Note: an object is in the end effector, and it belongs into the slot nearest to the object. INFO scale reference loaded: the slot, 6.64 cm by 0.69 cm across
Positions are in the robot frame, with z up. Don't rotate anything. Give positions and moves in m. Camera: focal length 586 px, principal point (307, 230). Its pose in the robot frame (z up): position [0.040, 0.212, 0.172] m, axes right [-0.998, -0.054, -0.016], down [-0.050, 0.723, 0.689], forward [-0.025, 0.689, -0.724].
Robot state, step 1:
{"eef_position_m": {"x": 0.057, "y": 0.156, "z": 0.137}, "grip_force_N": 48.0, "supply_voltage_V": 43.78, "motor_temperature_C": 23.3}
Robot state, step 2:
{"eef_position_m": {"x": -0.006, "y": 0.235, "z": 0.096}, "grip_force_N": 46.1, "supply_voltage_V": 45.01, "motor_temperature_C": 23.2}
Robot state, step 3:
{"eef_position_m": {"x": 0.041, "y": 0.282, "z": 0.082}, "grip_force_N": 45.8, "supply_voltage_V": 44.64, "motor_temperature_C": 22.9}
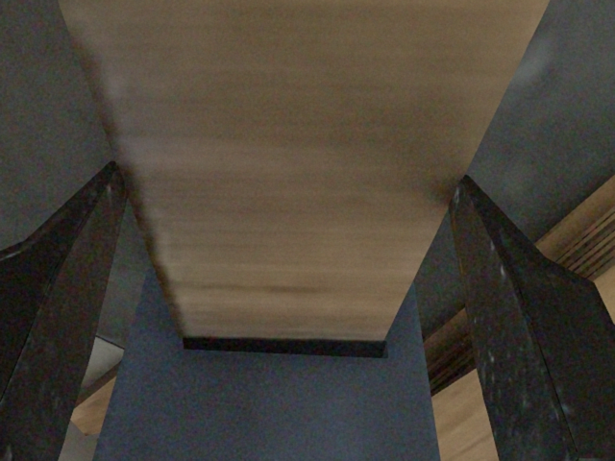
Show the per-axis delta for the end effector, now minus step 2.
{"x": 0.047, "y": 0.047, "z": -0.014}
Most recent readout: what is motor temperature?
22.9 C
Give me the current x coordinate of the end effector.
0.041 m
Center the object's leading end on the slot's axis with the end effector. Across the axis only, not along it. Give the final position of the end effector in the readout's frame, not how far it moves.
{"x": 0.040, "y": 0.282, "z": 0.080}
